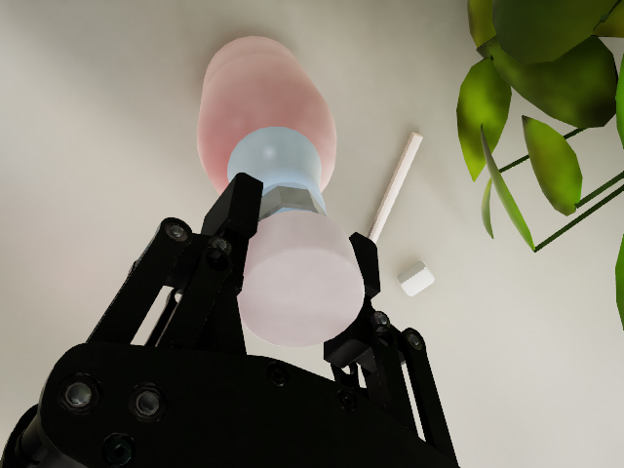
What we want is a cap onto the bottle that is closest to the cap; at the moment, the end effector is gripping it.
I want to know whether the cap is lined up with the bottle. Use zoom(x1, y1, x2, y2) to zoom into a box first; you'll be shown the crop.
zoom(170, 100, 410, 340)
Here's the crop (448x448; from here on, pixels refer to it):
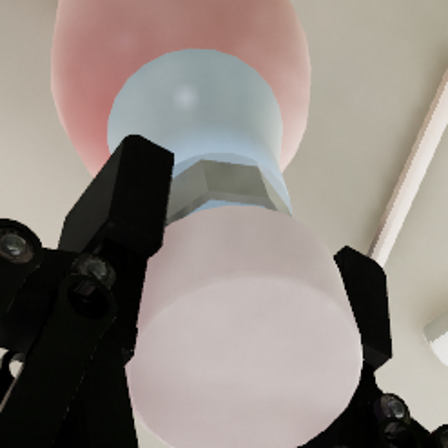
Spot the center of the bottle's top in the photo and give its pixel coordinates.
(225, 260)
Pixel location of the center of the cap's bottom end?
(232, 301)
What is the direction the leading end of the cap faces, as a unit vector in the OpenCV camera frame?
[-0.12, -0.52, 0.85]
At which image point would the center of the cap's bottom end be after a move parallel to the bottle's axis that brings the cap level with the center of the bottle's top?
(216, 232)
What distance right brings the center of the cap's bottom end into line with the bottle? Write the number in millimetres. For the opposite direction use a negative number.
0.4
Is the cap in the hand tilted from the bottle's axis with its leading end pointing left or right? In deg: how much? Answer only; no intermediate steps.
Right, 2 degrees
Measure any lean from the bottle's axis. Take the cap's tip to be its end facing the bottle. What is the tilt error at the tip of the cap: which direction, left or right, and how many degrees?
Right, 2°
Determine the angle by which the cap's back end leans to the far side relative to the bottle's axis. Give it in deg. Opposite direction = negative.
4
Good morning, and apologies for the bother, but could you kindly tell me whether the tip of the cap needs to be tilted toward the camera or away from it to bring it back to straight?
Away
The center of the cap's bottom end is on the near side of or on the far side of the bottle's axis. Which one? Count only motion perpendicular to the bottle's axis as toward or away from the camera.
Near side
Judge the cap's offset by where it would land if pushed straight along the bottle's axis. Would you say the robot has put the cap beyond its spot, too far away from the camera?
No
